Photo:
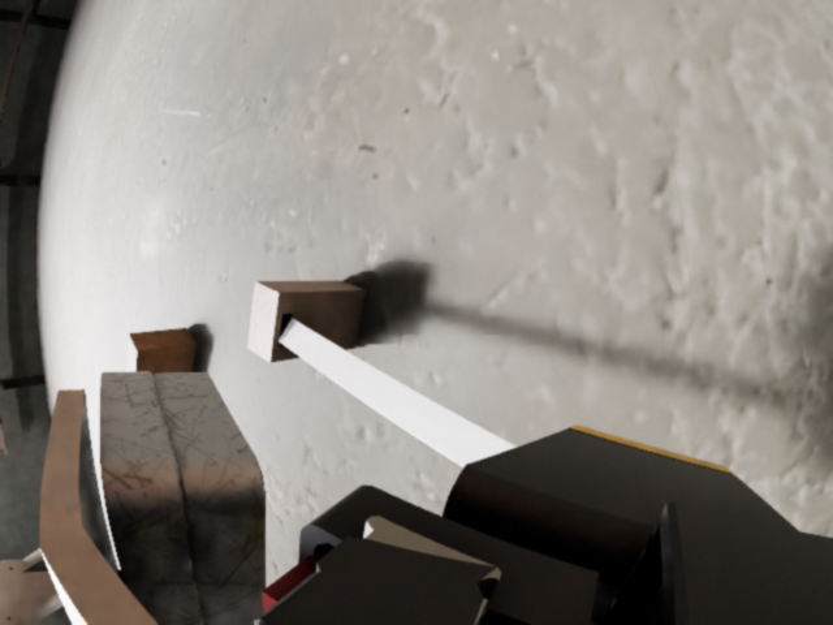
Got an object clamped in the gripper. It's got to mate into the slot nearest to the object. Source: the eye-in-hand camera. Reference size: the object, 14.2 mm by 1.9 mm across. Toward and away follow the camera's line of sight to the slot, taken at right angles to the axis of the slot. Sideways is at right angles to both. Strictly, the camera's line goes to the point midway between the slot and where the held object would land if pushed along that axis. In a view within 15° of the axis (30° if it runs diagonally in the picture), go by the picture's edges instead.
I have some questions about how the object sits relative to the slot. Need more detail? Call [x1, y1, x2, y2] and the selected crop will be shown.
[230, 280, 370, 420]
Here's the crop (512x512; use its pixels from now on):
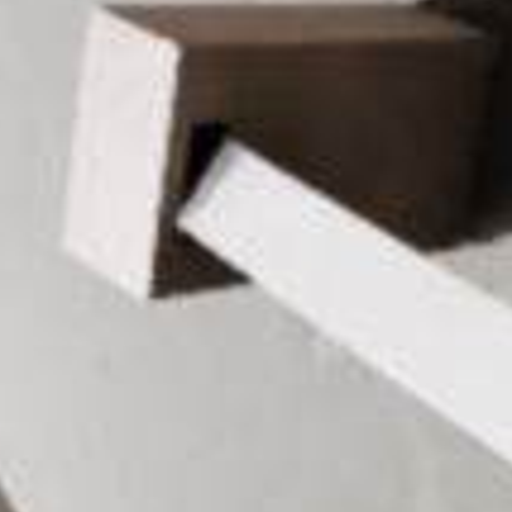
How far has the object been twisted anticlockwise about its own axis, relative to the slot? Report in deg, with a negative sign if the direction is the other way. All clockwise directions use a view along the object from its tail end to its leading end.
-28
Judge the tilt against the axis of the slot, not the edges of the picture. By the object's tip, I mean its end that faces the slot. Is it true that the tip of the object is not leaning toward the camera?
Yes
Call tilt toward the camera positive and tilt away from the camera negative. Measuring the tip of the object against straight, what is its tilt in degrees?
-10°
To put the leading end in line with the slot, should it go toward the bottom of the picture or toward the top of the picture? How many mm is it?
down, 1 mm
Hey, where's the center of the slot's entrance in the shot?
(202, 185)
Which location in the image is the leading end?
(206, 183)
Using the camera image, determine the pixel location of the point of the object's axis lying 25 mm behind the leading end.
(293, 240)
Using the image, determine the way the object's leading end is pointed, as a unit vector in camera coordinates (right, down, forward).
[-0.68, -0.27, 0.68]
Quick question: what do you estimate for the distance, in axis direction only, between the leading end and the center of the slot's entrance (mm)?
1 mm
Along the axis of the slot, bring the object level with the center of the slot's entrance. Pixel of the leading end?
(202, 181)
